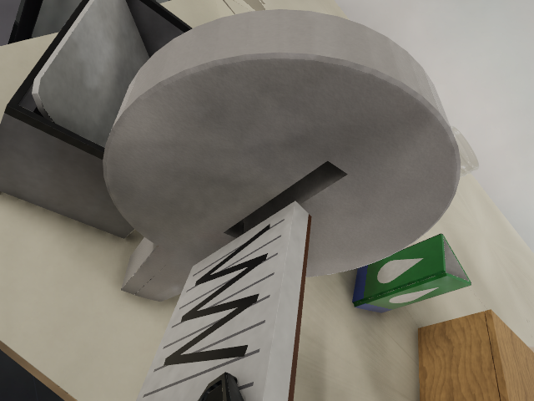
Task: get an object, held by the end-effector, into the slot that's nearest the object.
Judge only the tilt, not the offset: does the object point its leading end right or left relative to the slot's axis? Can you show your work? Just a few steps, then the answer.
Leading end at (246, 243)
50 mm back along its center line: (212, 365)
If it were straight, that would be at (237, 384)
The difference has a component of 23.2 px left
At about 3.37 px/mm, that's 23.2 / 3.37 = 6.9 mm
Its back end leans asin(6.9 / 50) = 8° that way, so its leading end points right
Answer: Right
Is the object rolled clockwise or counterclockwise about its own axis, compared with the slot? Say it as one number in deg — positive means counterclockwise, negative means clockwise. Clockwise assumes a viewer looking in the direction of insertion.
-5
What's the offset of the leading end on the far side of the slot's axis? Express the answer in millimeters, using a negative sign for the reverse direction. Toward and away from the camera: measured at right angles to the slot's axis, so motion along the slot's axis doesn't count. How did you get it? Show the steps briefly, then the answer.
Leading end at (246, 243), slot at (278, 206)
Gap along the axis ≈ 9.2 mm
Pushed straight in, it lands at (248, 223)
Its miss has a component of 18.3 px farther from the camera
Scale that way ≈ 1.45 px/mm
Offset = 18.3 / 1.45 = 12.6 mm
Answer: 12.6
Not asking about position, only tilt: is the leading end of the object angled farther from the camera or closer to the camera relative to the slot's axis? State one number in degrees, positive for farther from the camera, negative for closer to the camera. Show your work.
If it were straight, the object would be seen about 60° from end-on
It's seen about 45° from end-on
Its back end leans 60 - 45 = 15° closer to the camera, so its leading end points farther from the camera
Answer: 15
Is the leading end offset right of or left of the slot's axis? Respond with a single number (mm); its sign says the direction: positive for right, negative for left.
-11.5
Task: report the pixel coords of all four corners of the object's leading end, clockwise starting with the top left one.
(192, 266), (295, 200), (312, 216), (208, 278)
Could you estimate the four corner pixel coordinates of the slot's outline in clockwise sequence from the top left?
(223, 232), (327, 160), (347, 174), (242, 240)
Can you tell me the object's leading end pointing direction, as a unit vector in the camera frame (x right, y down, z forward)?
[0.16, -0.60, 0.78]
